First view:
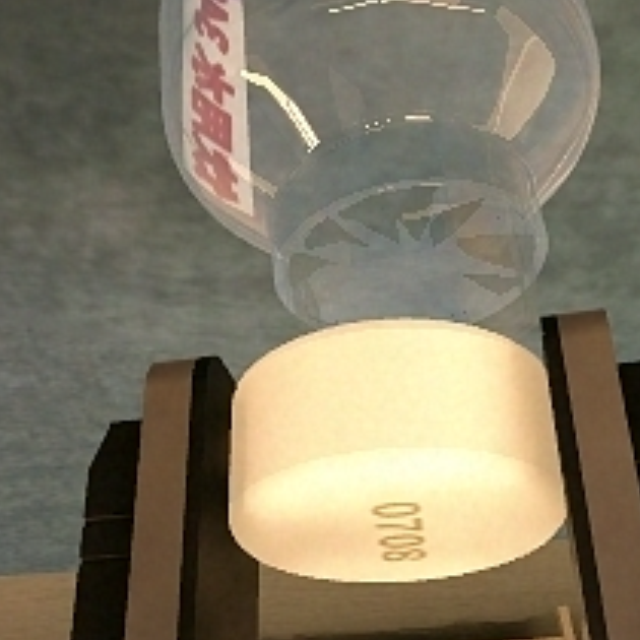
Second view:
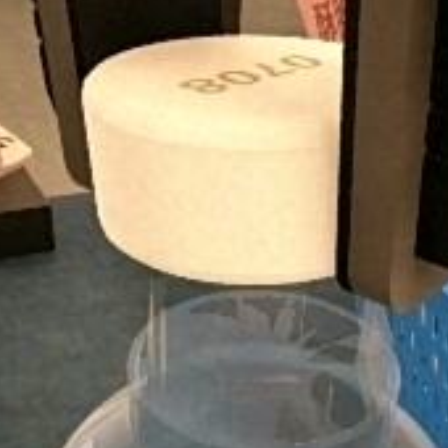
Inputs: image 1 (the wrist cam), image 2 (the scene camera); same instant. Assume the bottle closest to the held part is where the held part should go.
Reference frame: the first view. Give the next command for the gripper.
Swing the held part's rear end 5° right, pivoting on its leading end. Shift the held part 4.6 mm right and 1.8 mm farther from the camera. Then slide it straight on.
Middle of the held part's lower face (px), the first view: [392, 394]
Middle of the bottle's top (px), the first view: [421, 320]
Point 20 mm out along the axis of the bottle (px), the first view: [447, 473]
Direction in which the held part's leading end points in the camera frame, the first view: [-0.06, -0.85, 0.52]
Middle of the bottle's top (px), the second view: [270, 310]
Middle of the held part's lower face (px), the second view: [259, 215]
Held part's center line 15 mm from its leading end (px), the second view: [255, 87]
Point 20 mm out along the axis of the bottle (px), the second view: [282, 153]
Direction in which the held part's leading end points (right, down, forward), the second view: [-0.04, 0.83, 0.56]
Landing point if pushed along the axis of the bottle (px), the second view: [254, 289]
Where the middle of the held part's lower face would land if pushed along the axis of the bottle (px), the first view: [381, 319]

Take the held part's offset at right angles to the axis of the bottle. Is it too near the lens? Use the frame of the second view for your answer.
No

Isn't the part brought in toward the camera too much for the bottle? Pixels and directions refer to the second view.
No
